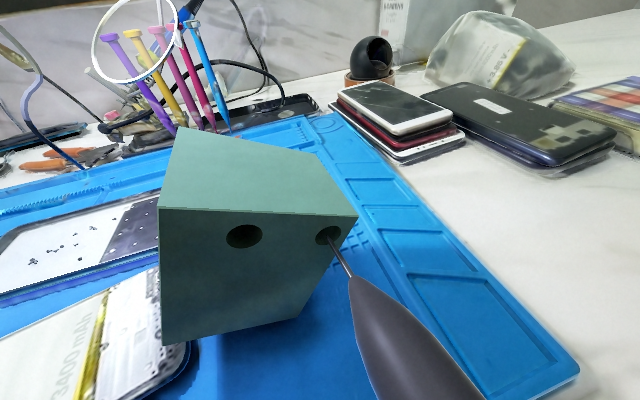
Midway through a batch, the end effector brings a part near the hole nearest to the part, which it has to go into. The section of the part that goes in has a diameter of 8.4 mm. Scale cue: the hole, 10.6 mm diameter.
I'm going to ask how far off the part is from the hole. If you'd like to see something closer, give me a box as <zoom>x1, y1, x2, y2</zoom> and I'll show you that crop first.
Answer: <zoom>270, 210, 410, 350</zoom>
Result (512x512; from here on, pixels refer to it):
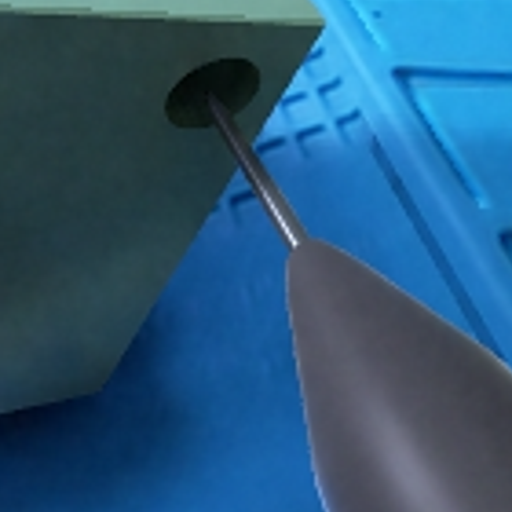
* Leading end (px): [206, 94]
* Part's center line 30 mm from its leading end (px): [350, 324]
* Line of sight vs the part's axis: 36.3°

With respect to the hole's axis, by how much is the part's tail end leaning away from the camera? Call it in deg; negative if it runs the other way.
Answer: -18.6

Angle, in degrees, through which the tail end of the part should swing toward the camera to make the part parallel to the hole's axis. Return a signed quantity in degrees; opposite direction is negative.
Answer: -18.6
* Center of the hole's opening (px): [213, 94]
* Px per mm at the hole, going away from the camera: 5.7
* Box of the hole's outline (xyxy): [164, 57, 260, 129]
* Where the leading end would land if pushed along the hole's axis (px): [204, 89]
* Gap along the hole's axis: 1 mm

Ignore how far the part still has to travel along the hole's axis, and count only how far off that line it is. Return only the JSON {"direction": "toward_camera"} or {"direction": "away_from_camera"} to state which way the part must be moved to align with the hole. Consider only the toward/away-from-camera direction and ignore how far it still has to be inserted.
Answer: {"direction": "away_from_camera"}

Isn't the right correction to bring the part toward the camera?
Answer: No
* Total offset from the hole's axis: 2 mm
